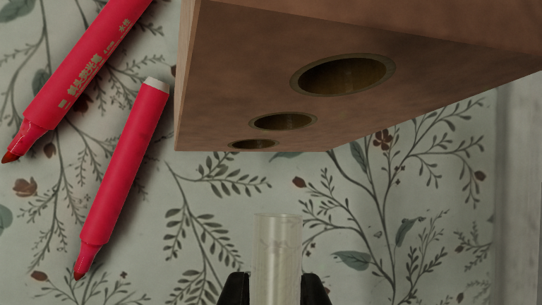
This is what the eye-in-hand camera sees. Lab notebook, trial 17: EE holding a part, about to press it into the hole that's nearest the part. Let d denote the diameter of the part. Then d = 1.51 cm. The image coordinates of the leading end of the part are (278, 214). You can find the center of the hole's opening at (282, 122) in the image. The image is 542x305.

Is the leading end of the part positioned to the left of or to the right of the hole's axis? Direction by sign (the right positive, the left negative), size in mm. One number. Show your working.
Leading end at (278, 214), hole at (282, 122)
Gap along the axis ≈ 28.4 mm
Pushed straight in, it lands at (272, 125)
Its miss has a component of 10.1 px to the left
Scale that way ≈ 3.13 px/mm
Offset = 10.1 / 3.13 = 3.2 mm
=> -3.2
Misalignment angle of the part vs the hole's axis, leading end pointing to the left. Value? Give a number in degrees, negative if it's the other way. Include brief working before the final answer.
Leading end at (278, 214)
20 mm back along its center line: (275, 282)
If it were straight, that would be at (282, 283)
The difference has a component of 6.5 px to the left
At about 3.36 px/mm, that's 6.5 / 3.36 = 1.9 mm
Its tail end leans asin(1.9 / 20) = 5° that way, so its leading end points to the right
=> -5
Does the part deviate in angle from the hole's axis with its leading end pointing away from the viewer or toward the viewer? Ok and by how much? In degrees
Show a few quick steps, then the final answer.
Leading end at (278, 214)
20 mm back along its center line: (275, 282)
If it were straight, that would be at (282, 283)
The difference has a component of 0.7 px away from the viewer
At about 0.86 px/mm, that's 0.7 / 0.86 = 0.8 mm
Its tail end leans asin(0.8 / 20) = 2° that way, so its leading end points toward the viewer
=> Toward, 2°
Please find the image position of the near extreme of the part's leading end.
(277, 216)
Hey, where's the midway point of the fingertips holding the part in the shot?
(274, 289)
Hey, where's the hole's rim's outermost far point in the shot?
(282, 129)
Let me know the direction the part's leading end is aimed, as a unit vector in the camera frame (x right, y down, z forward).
[0.04, -0.99, 0.13]
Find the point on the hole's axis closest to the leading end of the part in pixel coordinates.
(288, 214)
